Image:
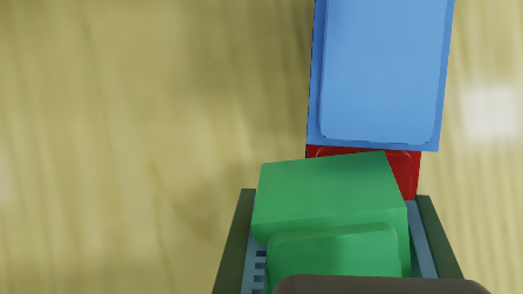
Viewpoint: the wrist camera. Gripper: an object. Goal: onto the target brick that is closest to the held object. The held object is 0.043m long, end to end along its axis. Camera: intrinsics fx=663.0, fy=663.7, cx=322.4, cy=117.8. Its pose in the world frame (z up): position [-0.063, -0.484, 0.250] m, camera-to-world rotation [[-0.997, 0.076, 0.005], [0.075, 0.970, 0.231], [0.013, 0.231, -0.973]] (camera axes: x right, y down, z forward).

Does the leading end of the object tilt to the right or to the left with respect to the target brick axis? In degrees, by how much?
Left, 1°
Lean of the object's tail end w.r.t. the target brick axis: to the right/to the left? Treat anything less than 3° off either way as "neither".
neither
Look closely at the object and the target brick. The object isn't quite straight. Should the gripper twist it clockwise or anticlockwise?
clockwise
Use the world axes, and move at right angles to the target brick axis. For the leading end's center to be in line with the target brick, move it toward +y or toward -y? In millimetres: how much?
-y, 0.7 mm
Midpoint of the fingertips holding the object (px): [332, 236]
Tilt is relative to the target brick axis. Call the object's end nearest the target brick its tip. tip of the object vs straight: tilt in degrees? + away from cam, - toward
-2°
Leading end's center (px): [328, 213]
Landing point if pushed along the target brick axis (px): [328, 203]
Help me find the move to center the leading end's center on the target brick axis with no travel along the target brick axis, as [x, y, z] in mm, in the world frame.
[-9.4, -0.7, 0.0]
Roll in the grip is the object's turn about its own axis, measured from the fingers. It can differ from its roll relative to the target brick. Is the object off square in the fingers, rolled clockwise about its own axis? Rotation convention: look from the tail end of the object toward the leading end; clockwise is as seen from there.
No
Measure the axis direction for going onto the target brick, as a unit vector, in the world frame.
[0.00, 0.00, -1.00]
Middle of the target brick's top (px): [361, 198]
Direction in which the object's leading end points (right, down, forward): [-0.03, -0.26, 0.97]
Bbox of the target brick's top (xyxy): [309, 147, 415, 247]
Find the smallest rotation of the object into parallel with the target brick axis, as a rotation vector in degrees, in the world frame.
[2, 1, 0]
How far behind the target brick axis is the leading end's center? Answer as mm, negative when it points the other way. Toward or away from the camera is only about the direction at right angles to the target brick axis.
+0.2
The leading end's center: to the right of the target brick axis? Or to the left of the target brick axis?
Left
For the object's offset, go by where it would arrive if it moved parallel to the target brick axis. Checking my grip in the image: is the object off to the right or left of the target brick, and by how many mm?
Left, 9.4 mm
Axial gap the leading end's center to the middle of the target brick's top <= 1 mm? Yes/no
No
